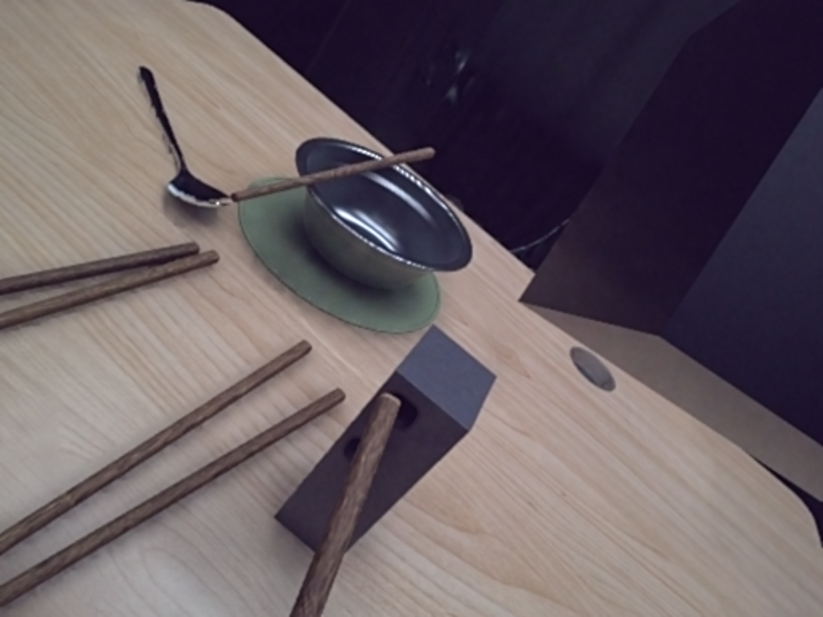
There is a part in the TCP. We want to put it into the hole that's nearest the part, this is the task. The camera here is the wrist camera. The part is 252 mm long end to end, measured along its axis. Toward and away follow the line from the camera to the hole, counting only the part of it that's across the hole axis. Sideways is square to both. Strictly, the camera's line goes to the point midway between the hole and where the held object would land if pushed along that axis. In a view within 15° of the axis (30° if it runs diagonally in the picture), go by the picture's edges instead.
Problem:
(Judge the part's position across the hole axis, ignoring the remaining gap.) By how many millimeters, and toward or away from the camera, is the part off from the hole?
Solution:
5 mm toward the camera.
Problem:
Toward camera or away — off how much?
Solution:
5 mm toward the camera.
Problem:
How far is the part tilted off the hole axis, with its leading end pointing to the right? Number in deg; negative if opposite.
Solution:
-12
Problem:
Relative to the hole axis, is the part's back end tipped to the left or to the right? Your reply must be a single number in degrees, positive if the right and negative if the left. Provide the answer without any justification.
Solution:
+12
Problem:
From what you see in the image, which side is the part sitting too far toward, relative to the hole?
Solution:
The left
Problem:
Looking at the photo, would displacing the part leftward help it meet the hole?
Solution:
No
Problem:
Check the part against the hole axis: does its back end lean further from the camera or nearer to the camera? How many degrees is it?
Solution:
further, 8 degrees
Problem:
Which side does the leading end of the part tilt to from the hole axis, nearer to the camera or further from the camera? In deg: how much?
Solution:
nearer, 8 degrees
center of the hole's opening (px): (398, 411)
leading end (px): (388, 401)
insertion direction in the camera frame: [0.35, -0.37, 0.86]
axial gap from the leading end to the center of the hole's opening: 0.006 m
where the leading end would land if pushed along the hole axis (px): (395, 392)
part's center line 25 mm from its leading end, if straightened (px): (355, 444)
